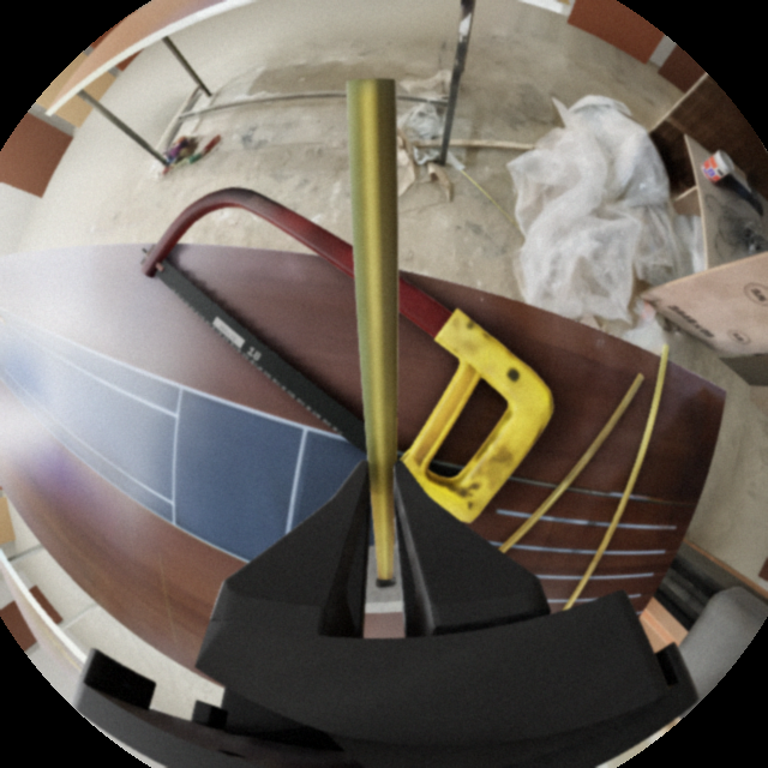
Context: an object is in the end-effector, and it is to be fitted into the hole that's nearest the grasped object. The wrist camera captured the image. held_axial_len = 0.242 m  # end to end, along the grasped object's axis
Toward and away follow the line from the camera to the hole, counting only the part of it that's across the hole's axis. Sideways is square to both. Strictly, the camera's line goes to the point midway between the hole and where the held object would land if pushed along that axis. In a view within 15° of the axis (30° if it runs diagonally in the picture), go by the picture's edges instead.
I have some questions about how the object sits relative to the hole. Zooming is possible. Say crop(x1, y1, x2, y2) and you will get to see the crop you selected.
crop(320, 530, 440, 650)
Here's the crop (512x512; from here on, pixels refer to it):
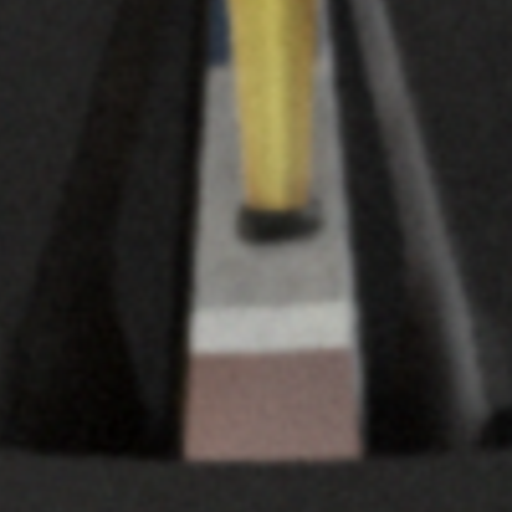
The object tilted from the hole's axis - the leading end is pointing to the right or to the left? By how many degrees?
left, 6.9°
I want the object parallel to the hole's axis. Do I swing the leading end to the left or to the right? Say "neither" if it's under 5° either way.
right
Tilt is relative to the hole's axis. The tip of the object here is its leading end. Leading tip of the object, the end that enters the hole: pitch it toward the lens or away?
Toward the lens
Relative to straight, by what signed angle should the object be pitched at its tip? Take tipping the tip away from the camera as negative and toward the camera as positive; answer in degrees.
+15.2°
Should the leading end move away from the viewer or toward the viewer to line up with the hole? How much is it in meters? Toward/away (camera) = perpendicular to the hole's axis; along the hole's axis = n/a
away, 0.004 m
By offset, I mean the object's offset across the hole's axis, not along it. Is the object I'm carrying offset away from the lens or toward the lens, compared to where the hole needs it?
It's offset toward the lens.
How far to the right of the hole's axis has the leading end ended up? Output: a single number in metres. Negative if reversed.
0.001
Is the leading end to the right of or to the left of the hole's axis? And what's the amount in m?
right, 0.001 m
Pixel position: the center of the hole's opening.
(280, 218)
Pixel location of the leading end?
(277, 196)
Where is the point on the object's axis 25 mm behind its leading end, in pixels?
(275, 146)
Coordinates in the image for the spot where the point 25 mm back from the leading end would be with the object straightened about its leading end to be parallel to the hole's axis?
(239, 120)
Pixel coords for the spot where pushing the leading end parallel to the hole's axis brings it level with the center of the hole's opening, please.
(295, 232)
